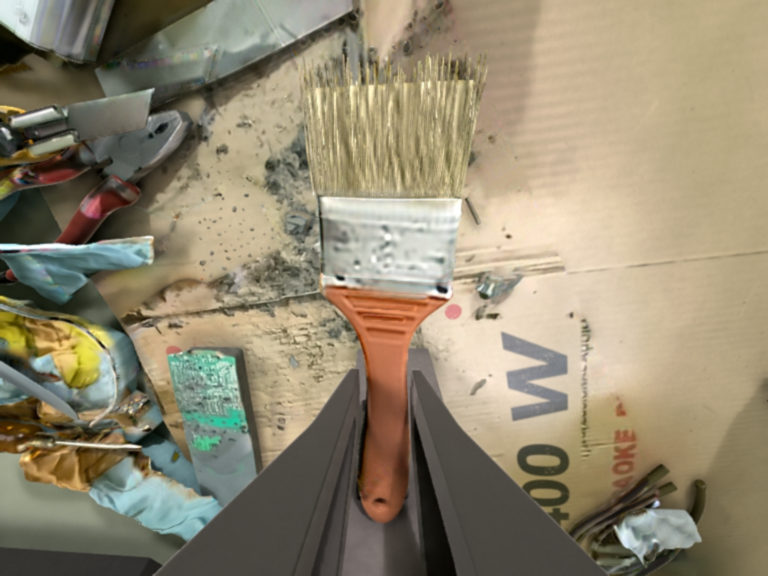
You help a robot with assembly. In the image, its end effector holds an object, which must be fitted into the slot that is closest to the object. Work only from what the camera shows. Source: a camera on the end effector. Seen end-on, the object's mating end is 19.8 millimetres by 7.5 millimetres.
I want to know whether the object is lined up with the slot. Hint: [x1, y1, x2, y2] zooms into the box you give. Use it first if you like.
[270, 296, 550, 576]
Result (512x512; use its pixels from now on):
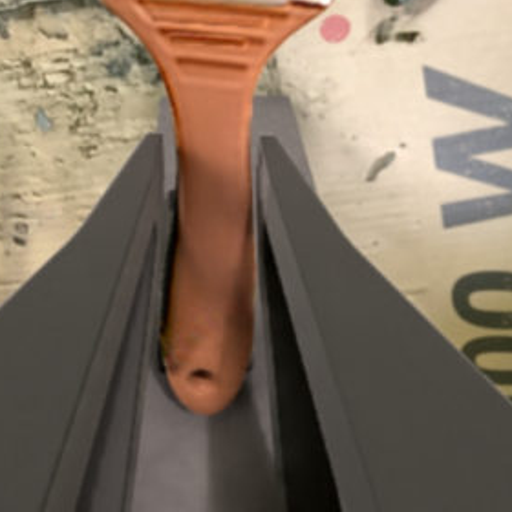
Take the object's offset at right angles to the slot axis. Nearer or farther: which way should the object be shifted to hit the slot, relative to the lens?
Farther
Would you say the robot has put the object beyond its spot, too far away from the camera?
No
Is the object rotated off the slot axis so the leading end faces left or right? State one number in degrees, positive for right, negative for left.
0
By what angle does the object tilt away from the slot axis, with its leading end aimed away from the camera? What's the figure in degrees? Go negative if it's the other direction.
-1
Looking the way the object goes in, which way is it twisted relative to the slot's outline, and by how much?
Clockwise, 8°
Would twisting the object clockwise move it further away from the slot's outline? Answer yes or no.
Yes
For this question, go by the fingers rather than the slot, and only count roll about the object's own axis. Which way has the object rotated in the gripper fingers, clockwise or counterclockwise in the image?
Clockwise
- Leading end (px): (205, 401)
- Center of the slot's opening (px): (205, 351)
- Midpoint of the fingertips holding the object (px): (210, 157)
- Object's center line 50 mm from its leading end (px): (207, 220)
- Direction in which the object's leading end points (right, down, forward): [-0.01, 0.94, 0.33]
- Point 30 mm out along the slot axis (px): (206, 256)
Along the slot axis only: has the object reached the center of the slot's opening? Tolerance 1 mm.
Yes
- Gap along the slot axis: 0.2 mm
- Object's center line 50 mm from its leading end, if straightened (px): (208, 224)
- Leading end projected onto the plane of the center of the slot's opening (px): (205, 402)
